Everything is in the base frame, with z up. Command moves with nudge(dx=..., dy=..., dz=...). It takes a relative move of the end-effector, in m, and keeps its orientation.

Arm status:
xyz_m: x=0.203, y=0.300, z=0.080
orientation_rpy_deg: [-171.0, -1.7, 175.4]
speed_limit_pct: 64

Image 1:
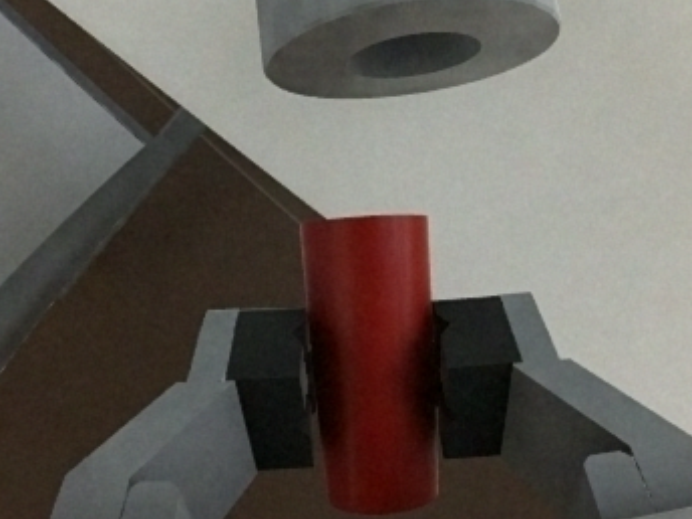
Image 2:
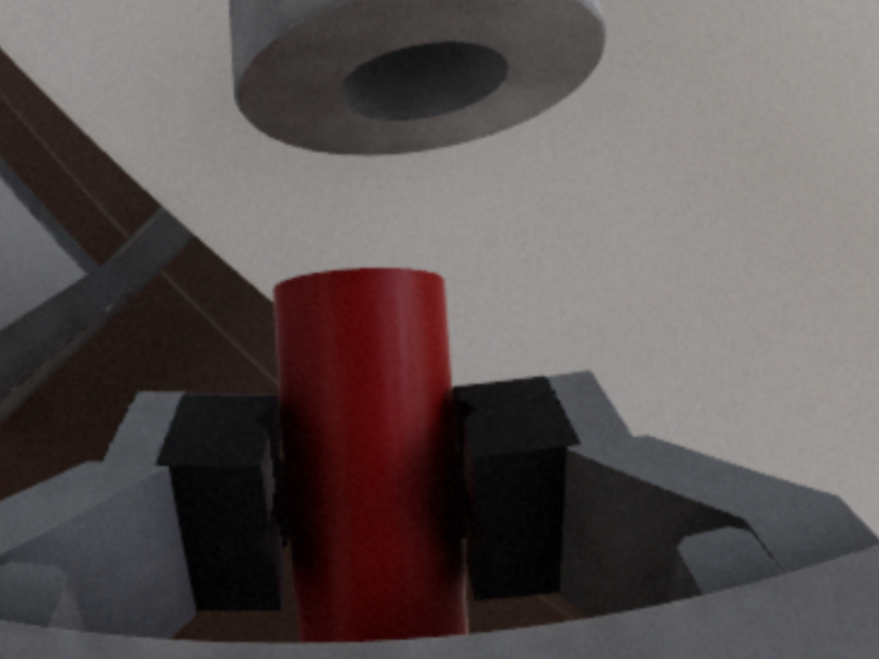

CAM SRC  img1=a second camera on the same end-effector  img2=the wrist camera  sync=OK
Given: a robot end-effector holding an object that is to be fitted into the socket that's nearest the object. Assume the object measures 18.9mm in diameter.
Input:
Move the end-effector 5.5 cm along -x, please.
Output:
nudge(dx=-0.055, dy=0.000, dz=0.000)
